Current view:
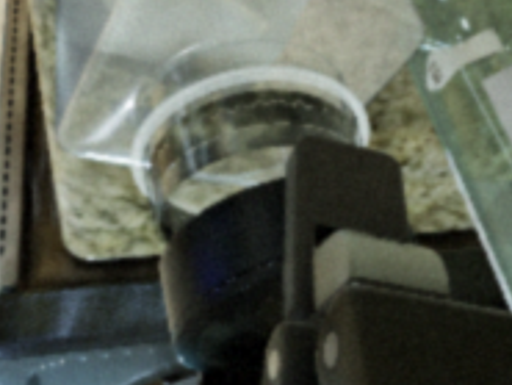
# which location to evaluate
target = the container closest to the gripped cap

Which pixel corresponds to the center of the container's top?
x=266, y=212
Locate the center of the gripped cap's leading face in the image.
x=283, y=243
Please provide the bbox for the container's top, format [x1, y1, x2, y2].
[153, 141, 373, 268]
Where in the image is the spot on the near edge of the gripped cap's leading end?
x=270, y=178
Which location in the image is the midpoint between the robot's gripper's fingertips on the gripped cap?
x=285, y=224
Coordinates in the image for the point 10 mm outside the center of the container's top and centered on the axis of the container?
x=274, y=251
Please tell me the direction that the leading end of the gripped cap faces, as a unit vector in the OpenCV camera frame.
[-0.27, -0.80, 0.54]
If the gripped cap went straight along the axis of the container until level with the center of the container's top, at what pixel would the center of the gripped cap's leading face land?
x=278, y=223
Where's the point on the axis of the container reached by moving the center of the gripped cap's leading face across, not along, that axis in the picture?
x=270, y=232
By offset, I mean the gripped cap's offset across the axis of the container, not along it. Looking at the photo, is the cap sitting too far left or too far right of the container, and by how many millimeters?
Too far right, 2.3 mm
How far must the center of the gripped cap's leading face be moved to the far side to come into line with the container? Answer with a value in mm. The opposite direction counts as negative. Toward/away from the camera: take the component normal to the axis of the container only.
-5.6
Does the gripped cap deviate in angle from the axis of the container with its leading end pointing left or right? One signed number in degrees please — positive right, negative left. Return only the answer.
-4
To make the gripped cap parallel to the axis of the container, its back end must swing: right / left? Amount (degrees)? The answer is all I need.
left, 4°
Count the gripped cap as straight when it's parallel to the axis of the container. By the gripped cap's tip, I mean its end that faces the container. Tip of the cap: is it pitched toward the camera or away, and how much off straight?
Toward, 3°
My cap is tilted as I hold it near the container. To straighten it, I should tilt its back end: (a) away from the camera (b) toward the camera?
b
